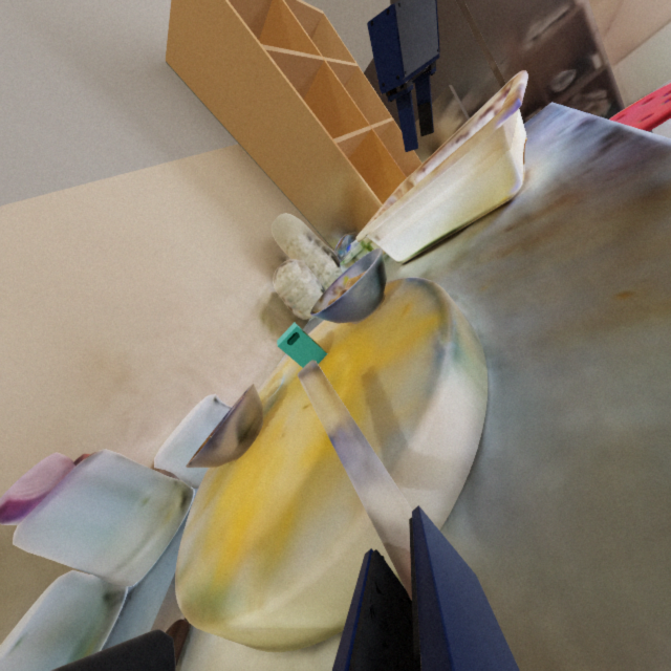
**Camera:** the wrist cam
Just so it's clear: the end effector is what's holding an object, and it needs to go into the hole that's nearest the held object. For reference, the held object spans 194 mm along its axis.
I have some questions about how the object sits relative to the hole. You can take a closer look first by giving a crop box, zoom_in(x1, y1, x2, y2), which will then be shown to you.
zoom_in(230, 300, 380, 450)
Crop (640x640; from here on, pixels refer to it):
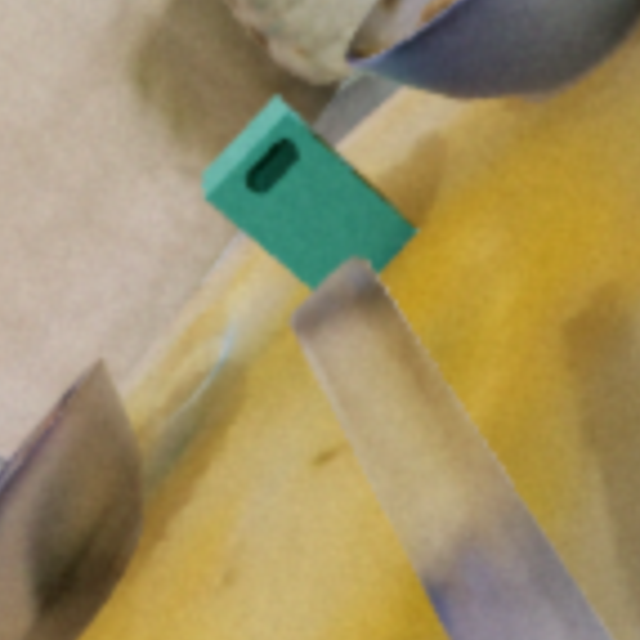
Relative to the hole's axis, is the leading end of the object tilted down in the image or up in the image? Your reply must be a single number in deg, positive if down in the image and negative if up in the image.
-21
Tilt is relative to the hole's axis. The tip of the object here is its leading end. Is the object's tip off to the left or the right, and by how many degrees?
The left, 13°
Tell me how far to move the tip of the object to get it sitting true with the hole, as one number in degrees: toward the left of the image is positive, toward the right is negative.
-13°
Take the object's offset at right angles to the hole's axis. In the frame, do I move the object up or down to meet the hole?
down
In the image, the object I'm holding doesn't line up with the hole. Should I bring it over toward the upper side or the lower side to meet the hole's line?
lower
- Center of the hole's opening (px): (272,166)
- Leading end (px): (330,295)
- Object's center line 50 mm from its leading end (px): (455,513)
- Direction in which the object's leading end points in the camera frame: [-0.44, -0.50, 0.75]
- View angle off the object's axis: 44 degrees
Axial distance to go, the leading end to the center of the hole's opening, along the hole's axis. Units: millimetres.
Can't tell exactly when looking along the axis: roughly 135 to 169 mm. A side view would settle it.
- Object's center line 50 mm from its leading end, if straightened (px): (381,416)
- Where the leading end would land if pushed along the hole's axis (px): (267,146)
